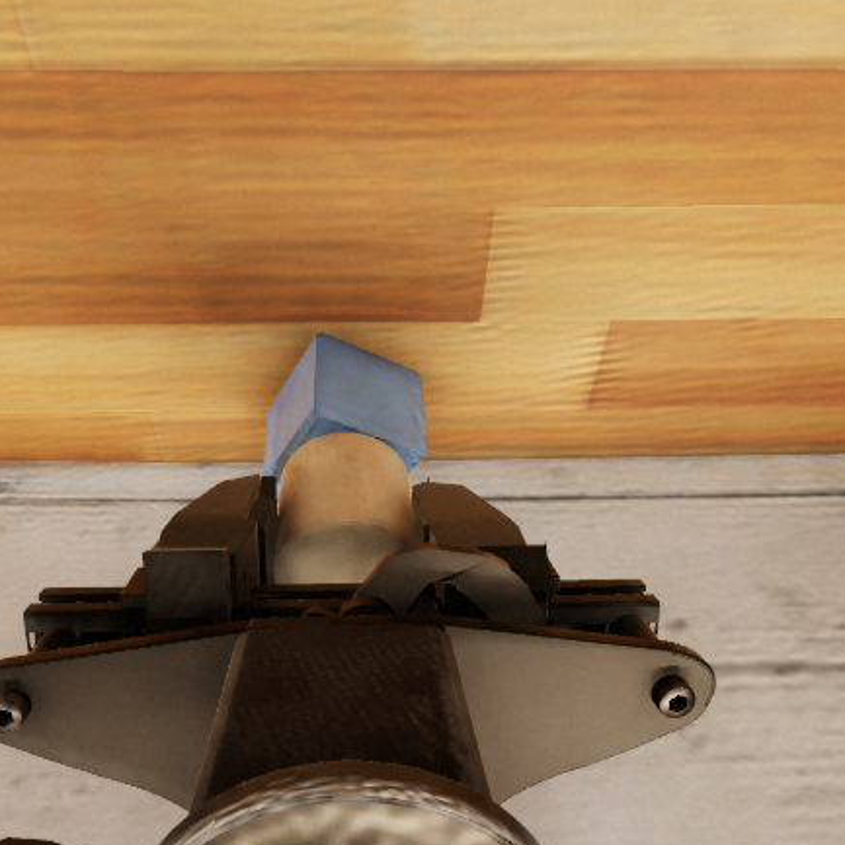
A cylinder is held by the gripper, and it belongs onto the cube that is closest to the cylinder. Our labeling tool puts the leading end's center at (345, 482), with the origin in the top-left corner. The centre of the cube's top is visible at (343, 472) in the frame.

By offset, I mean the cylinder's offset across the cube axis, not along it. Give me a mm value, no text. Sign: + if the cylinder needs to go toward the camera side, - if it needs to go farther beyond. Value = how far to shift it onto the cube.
-5

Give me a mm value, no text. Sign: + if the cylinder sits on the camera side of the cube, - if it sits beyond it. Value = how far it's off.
5

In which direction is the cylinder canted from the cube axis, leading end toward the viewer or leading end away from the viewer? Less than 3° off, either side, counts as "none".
Away

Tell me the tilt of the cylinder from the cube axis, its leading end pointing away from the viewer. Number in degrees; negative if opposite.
12

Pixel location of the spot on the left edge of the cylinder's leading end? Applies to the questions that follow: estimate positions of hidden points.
(281, 482)

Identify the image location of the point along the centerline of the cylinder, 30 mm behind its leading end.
(346, 575)

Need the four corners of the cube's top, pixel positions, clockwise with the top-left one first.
(315, 413), (429, 455), (368, 523), (262, 488)

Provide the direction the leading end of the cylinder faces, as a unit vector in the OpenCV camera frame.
[-0.03, -0.61, 0.79]

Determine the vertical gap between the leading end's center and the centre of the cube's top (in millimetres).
7 mm

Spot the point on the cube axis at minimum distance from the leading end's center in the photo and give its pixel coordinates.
(343, 495)
